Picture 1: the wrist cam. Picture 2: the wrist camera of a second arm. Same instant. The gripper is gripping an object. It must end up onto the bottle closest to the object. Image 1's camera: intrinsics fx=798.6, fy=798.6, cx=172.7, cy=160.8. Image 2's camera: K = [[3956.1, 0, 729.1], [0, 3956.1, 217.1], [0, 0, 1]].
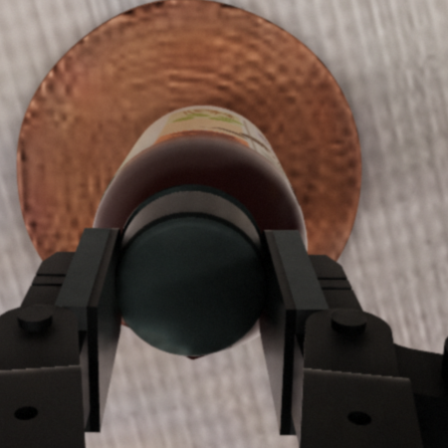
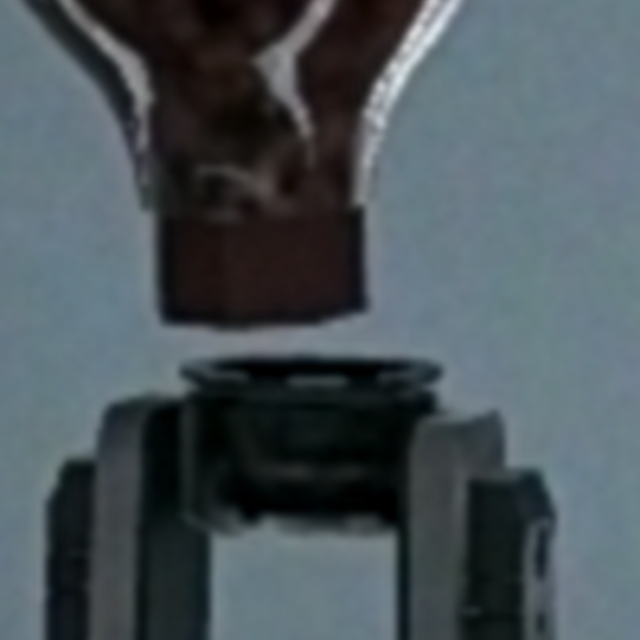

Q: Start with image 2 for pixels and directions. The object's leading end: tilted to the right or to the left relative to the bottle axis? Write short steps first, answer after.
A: Leading end at (311, 366)
10 mm back along its center line: (310, 454)
If it were straight, that would be at (315, 452)
The difference has a component of 4.6 px to the left
At about 8.89 px/mm, that's 4.6 / 8.89 = 0.5 mm
Its rear end leans asin(0.5 / 10) = 3° that way, so its leading end points to the right
Final answer: right
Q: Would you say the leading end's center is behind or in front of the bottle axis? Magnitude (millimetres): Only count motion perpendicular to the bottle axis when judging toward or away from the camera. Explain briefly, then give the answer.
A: Image 2: leading end at (311, 366), bottle at (262, 310)
Image 1: leading end at (191, 253), bottle at (194, 307)
Let g be the gap along the axis, d the offset away from image 2's camera, and s the offset to the right in image 2
s ≈ 5.1 mm
In image 2 it looks 6.6 mm out along the axis: 0.98 g - 0.19 d = 6.6
In image 1 it looks -10.8 mm out along the axis: 0.32 g - 0.91 d - 0.25 s = -10.8
Solving: g = 9.4 mm, d = 13.8 mm
Final answer: behind, 13.8 mm
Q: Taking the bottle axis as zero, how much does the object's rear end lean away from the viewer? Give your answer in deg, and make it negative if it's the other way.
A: -6
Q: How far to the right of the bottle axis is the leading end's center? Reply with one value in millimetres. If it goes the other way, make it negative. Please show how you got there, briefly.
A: Leading end at (311, 366), bottle at (262, 310)
Gap along the axis ≈ 9.4 mm
Pushed straight on, it lands at (307, 284)
Its miss has a component of 46.8 px to the right
Scale that way ≈ 9.09 px/mm
Offset = 46.8 / 9.09 = 5.1 mm
Final answer: 5.1
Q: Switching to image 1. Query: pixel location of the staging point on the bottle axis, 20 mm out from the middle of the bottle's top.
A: (192, 341)
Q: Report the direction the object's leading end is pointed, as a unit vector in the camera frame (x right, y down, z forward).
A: [0.03, -0.26, 0.97]
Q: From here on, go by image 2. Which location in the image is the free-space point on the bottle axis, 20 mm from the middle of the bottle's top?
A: (270, 488)
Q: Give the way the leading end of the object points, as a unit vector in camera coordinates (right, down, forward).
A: [0.02, -1.00, -0.07]
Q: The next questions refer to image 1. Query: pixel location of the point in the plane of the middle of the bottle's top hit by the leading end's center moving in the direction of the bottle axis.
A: (192, 242)
